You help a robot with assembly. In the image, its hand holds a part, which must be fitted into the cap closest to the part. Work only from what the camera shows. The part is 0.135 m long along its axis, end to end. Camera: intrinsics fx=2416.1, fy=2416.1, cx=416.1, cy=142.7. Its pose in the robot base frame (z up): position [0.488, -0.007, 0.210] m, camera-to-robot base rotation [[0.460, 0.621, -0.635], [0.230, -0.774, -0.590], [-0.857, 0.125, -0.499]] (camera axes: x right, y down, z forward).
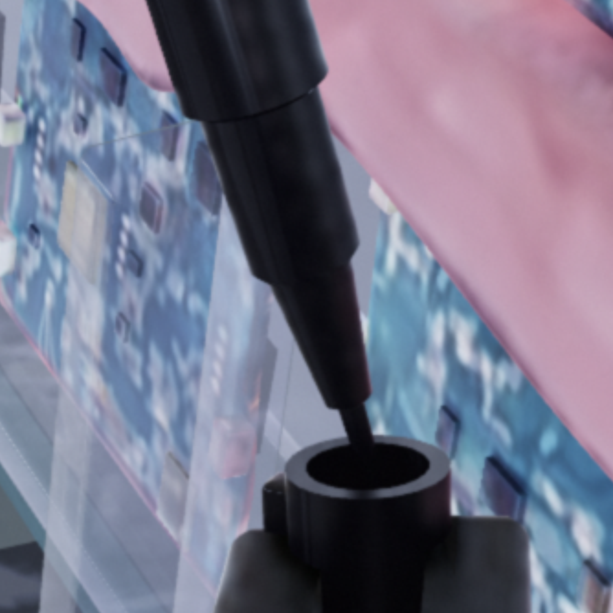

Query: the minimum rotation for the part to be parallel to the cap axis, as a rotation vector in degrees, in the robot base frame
[-13, -6, -3]

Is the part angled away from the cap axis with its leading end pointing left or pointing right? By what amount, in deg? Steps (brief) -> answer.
Leading end at (366, 456)
20 mm back along its center line: (283, 183)
If it were straight, that would be at (357, 165)
The difference has a component of 74.6 px left
At about 15.8 px/mm, that's 74.6 / 15.8 = 4.7 mm
Its back end leans asin(4.7 / 20) = 14° that way, so its leading end points right
Answer: 14° right

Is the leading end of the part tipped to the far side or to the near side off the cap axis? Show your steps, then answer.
If it were straight, the part would be seen about 67° from end-on
It's seen about 64° from end-on
Its back end leans 67 - 64 = 3° to the near side, so its leading end points to the far side
Answer: far side

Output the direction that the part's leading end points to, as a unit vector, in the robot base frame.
[0.47, -0.84, -0.27]

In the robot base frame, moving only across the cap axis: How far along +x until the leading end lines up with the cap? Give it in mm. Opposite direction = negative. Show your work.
Move right ≈ 0.0 mm, along [0.43, 0.24, -0.87]
Move to the far side ≈ -0.5 mm, along [-0.79, -0.36, -0.49]
x: 0.0 × 0.43 + -0.5 × -0.79 = 0.4 mm
Answer: +0.4

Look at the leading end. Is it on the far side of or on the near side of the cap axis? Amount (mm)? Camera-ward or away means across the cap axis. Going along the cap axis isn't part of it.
0.5 mm to the far side

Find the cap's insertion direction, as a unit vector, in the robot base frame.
[0.43, -0.90, -0.03]

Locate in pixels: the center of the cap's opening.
(367, 467)

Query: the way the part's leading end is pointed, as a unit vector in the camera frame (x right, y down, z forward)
[0.26, 0.91, 0.34]

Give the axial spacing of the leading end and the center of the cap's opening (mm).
0.5

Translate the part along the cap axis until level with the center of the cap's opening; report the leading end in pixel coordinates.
(366, 464)

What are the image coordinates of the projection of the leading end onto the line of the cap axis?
(367, 459)
